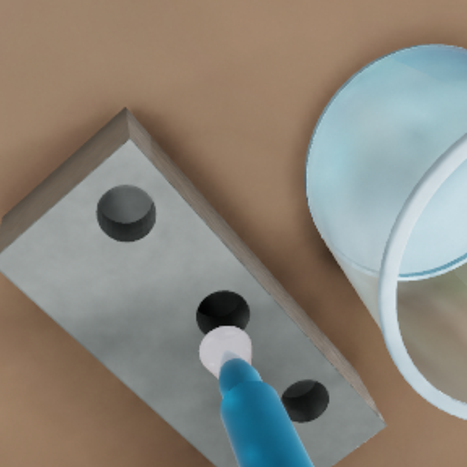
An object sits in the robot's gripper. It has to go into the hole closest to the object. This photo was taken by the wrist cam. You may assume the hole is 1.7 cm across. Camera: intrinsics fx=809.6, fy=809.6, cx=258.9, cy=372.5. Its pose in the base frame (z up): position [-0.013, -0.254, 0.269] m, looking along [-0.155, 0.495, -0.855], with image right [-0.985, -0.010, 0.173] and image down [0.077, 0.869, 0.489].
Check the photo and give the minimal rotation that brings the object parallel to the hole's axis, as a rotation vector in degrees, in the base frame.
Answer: [-2, 3, 0]
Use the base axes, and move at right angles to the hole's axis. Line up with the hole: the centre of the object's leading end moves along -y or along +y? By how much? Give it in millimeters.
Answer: 3.3 mm +y
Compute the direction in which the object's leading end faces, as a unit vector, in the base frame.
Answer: [0.05, 0.04, -1.00]
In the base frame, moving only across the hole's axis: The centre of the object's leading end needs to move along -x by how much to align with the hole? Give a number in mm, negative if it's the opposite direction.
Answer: 3.3
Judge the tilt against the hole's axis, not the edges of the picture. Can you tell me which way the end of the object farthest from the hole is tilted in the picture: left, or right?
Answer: Right
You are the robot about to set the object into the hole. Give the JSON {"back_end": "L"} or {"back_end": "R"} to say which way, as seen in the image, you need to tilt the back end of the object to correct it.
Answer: {"back_end": "L"}
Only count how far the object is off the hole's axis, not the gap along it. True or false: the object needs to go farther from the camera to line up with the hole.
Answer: True
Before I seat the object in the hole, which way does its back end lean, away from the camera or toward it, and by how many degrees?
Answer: Toward the camera, by 1.6 degrees.
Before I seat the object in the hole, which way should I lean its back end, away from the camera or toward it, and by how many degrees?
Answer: Away from the camera, by 1.6 degrees.
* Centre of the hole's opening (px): x=223, y=315
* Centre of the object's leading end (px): x=224, y=347
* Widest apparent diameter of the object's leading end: 50 px
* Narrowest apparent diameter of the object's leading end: 44 px
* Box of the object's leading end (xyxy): [200, 324, 248, 369]
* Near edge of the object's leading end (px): x=217, y=325
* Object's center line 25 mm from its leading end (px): x=242, y=388
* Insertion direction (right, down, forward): [-0.17, -0.49, 0.85]
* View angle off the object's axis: 27.3 deg
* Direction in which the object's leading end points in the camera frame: [-0.22, -0.45, 0.87]
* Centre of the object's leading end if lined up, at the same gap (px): x=236, y=356
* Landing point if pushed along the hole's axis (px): x=212, y=306
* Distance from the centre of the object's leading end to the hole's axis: 4.6 mm
